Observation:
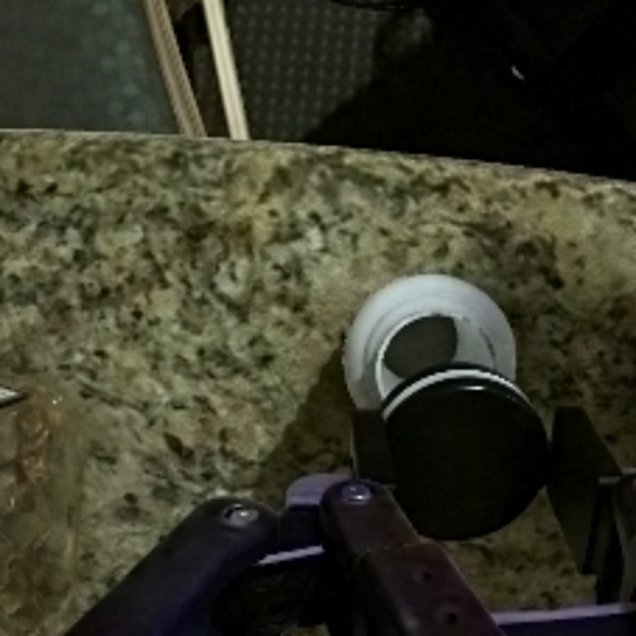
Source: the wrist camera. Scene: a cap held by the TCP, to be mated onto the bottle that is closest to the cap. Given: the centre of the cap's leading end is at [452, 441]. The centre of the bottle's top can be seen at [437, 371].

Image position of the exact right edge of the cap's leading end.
[534, 437]
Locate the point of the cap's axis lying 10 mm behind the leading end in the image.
[460, 460]
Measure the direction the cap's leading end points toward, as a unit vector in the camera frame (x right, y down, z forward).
[-0.06, -0.29, 0.96]
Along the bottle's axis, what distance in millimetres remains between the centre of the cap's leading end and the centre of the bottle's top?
Can't tell exactly when looking along the axis: roughly 7 to 28 mm. A look from the side would help.
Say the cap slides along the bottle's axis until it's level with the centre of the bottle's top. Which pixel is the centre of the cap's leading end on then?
[445, 425]
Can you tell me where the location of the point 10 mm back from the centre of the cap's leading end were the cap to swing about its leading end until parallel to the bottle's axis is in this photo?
[456, 450]
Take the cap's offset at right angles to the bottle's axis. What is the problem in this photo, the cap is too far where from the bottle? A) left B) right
B
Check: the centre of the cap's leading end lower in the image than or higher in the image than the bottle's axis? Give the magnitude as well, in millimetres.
lower, 14.4 mm
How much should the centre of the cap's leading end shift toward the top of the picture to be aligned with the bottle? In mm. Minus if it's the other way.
+14.4
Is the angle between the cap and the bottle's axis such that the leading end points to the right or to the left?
left
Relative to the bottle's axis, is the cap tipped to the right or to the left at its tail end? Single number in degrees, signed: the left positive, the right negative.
-5.3
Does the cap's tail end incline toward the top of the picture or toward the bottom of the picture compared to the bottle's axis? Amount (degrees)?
down, 13.2 deg
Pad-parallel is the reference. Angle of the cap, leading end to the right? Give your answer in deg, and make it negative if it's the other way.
-0.6
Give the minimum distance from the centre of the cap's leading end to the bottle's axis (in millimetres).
14.5 mm
